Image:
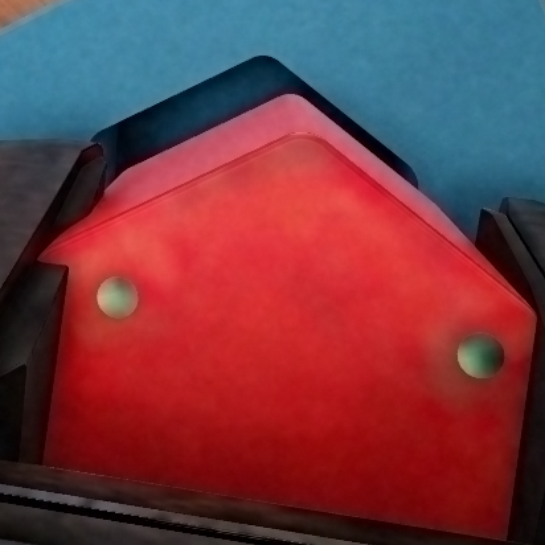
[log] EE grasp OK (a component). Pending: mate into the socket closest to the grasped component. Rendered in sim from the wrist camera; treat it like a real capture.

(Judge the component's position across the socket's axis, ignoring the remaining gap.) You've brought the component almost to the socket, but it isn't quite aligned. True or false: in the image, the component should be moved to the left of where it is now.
True
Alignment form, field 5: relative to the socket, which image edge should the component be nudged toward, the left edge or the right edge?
Left edge
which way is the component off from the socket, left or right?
right
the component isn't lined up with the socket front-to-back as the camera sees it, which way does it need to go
forward, toward the camera
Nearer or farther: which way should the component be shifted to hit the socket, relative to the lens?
Nearer
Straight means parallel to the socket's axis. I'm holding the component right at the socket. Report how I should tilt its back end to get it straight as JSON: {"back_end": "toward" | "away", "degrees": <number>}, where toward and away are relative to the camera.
{"back_end": "away", "degrees": 6}
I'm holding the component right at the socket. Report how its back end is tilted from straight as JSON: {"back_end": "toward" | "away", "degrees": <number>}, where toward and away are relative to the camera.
{"back_end": "toward", "degrees": 6}
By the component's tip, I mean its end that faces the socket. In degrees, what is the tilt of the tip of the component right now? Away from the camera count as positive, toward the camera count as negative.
+6°
